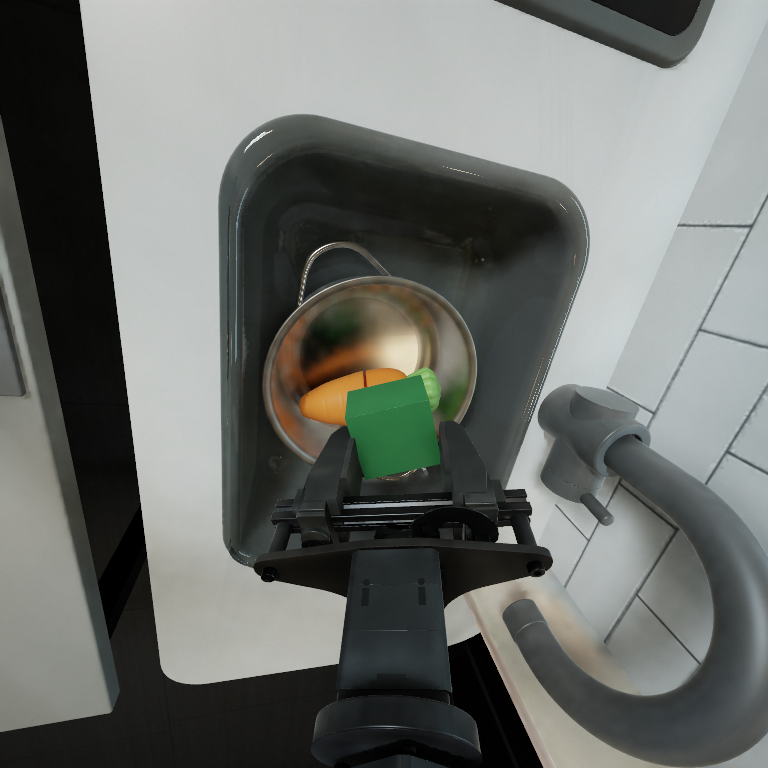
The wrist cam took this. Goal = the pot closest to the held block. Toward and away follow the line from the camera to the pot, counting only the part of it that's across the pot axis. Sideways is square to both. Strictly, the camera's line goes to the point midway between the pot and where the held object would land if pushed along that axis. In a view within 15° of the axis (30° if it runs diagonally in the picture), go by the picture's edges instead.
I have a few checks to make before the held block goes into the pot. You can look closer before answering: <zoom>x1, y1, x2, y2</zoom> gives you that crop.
<zoom>180, 110, 580, 510</zoom>
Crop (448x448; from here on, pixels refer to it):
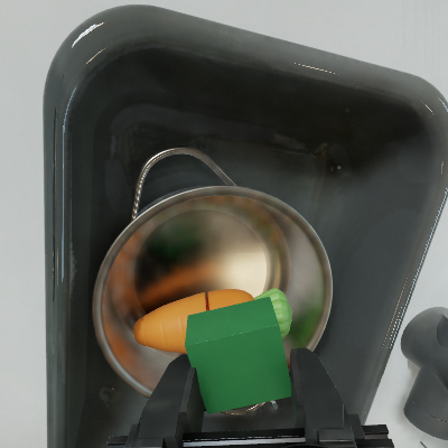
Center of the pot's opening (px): (220, 312)
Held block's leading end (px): (237, 339)
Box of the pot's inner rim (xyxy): [99, 193, 328, 406]
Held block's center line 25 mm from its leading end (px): (241, 370)
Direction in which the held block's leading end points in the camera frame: [-0.05, -0.45, 0.89]
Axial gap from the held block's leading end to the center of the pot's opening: 16.3 mm
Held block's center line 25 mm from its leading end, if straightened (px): (252, 367)
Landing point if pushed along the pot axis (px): (229, 324)
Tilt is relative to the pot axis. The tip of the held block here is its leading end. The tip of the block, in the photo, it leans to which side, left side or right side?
right
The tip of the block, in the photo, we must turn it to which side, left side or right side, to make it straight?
left
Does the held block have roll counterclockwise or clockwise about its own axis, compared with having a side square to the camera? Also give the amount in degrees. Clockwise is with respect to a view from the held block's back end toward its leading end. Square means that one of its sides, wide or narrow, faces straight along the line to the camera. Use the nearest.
Counterclockwise, 7 degrees
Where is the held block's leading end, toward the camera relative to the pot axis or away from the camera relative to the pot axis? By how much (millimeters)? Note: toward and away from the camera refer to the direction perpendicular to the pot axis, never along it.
Away, 8.3 mm
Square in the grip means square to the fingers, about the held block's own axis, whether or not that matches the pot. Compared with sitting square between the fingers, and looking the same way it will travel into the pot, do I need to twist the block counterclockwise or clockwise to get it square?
clockwise
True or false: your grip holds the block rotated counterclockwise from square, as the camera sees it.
True
